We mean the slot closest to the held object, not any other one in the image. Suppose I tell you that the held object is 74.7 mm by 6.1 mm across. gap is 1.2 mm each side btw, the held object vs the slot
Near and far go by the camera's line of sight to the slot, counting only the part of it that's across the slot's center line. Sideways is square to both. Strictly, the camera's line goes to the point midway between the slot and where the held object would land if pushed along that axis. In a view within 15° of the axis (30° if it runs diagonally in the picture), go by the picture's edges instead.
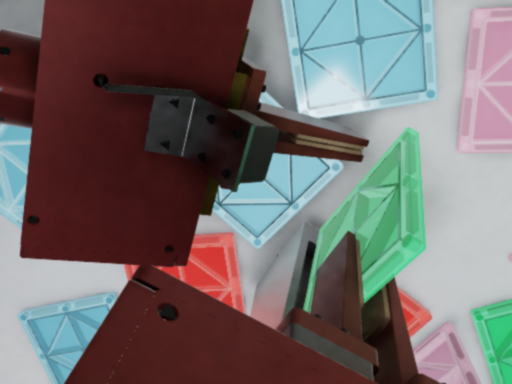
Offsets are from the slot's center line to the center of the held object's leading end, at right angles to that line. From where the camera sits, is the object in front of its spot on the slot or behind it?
in front
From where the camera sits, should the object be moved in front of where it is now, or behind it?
behind
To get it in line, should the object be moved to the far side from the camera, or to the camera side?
To the far side from the camera, 5 mm.
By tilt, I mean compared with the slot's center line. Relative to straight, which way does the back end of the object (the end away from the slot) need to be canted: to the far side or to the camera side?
Far side
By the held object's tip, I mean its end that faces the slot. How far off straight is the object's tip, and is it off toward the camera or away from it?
4°, away from the camera
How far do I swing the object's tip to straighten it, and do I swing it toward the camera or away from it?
4°, toward the camera
